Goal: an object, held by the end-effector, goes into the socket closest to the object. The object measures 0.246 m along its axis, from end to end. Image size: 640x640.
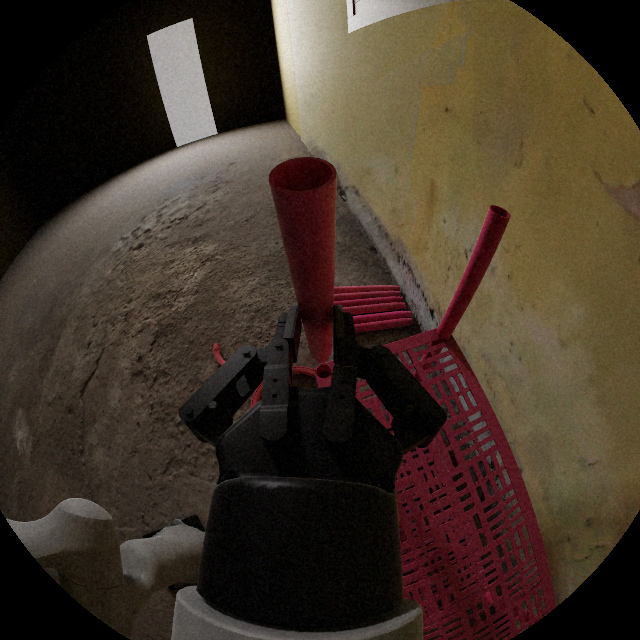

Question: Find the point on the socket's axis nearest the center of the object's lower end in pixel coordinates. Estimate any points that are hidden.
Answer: (321, 352)
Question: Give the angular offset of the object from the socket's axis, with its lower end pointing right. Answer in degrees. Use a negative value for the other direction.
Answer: -1
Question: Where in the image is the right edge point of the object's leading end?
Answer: (328, 354)
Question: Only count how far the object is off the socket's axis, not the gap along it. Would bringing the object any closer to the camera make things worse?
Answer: Yes
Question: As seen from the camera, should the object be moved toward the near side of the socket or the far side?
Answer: far
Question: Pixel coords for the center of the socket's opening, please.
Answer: (323, 371)
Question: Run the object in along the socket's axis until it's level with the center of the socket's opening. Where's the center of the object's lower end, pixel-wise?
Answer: (324, 374)
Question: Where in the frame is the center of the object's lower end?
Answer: (321, 355)
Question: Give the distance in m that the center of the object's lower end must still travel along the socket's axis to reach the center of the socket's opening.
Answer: Unclear from this far: about 0.033 to 0.071 m. A closer look would help.
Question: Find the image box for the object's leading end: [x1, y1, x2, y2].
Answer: [314, 348, 328, 363]
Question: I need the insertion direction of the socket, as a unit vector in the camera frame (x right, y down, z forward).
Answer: [0.07, 0.59, 0.81]
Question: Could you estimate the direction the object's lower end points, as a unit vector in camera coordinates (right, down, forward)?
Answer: [0.03, 0.39, 0.92]
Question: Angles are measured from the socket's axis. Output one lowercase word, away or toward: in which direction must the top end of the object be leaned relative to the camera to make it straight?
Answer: away
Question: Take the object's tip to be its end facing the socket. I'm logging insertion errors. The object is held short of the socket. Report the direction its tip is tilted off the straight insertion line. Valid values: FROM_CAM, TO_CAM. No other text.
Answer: FROM_CAM
